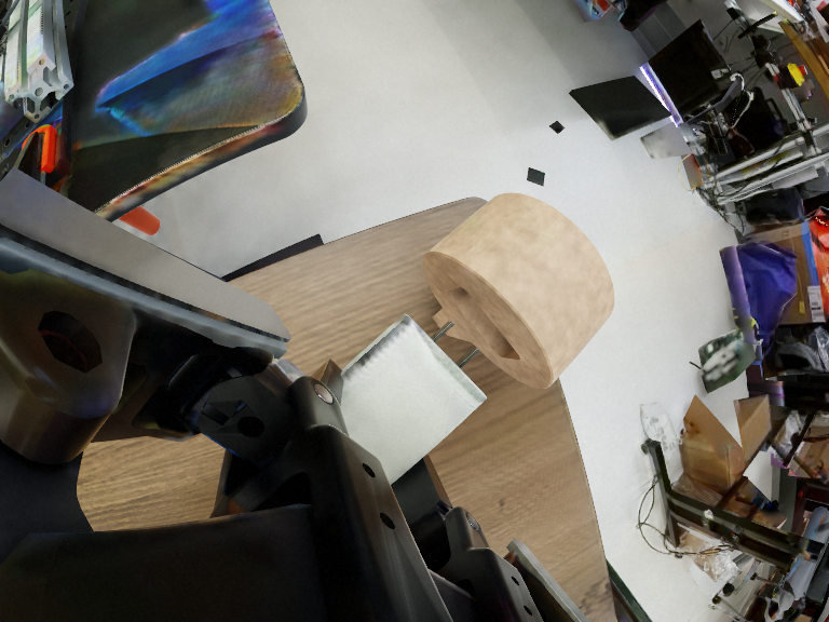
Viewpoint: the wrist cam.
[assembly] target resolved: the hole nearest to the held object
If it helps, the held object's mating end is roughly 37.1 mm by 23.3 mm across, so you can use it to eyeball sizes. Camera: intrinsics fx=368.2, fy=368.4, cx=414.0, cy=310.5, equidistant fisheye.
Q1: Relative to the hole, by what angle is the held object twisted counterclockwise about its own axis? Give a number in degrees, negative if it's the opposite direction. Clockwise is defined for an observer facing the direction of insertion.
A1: 1
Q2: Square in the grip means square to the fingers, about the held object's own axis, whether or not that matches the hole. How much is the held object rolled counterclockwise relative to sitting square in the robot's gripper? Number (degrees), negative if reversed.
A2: 7
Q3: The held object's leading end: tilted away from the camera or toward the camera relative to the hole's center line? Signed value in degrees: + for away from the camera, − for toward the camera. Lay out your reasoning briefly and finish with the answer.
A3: If it were straight, the held object would be seen about 77° from end-on
It's seen about 83° from end-on
Its rear end leans 83 - 77 = 6° away from the camera, so its leading end points toward the camera
Final answer: -6
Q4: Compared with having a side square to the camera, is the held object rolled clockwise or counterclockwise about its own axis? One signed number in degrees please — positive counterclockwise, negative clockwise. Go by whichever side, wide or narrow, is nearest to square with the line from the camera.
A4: -12
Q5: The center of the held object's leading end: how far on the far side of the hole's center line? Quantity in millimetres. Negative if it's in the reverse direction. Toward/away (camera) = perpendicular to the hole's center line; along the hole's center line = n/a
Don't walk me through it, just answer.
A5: -25.4
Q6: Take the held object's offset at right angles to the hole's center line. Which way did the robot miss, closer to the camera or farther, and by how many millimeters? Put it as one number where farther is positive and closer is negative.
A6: -25.4 mm
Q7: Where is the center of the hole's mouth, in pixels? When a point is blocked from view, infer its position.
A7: (482, 324)
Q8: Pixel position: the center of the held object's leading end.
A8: (464, 335)
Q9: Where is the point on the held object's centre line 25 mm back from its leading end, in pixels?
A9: (409, 386)
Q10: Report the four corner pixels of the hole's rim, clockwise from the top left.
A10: (445, 292), (462, 285), (523, 360), (499, 356)
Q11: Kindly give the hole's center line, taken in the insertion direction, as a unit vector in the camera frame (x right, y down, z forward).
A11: [0.74, -0.65, 0.17]
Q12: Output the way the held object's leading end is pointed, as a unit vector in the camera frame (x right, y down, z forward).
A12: [0.74, -0.67, 0.07]
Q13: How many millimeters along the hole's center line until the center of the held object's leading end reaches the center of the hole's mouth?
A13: 14.5 mm
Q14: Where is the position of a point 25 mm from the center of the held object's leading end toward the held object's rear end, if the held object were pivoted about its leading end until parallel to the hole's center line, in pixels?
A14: (408, 386)
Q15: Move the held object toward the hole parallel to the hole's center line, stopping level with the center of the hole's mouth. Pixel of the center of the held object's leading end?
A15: (494, 307)
